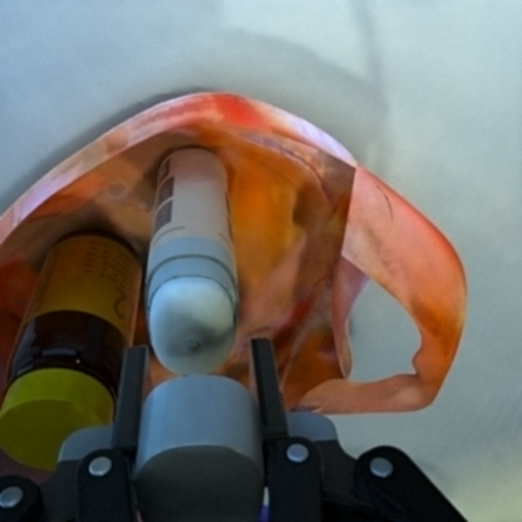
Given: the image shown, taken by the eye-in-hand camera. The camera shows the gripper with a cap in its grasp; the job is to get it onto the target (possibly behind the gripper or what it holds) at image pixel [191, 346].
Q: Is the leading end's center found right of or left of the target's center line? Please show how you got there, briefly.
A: Leading end at (201, 431), target at (191, 346)
Gap along the axis ≈ 31.9 mm
Pushed straight on, it lands at (201, 350)
Its miss has a component of 9.3 px right
Scale that way ≈ 3.2 px/mm
Offset = 9.3 / 3.2 = 2.9 mm
Answer: right
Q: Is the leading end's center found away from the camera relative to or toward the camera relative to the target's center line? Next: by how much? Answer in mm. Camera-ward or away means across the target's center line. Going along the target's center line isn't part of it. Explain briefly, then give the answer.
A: Leading end at (201, 431), target at (191, 346)
Gap along the axis ≈ 31.9 mm
Pushed straight on, it lands at (201, 350)
Its miss has a component of 4.1 px away from the camera
Scale that way ≈ 2.36 px/mm
Offset = 4.1 / 2.36 = 1.7 mm
Answer: 1.7 mm away
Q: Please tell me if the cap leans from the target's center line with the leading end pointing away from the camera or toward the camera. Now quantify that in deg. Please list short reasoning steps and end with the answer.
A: Leading end at (201, 431)
20 mm back along its center line: (200, 498)
If it were straight, that would be at (201, 497)
The difference has a component of 0.9 px away from the camera
At about 2.45 px/mm, that's 0.9 / 2.45 = 0.4 mm
Its back end leans asin(0.4 / 20) = 1° that way, so its leading end points toward the camera
Answer: 1 degree toward
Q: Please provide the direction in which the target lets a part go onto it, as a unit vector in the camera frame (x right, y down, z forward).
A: [-0.08, -0.57, 0.82]
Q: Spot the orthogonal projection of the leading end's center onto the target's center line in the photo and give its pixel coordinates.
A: (190, 427)
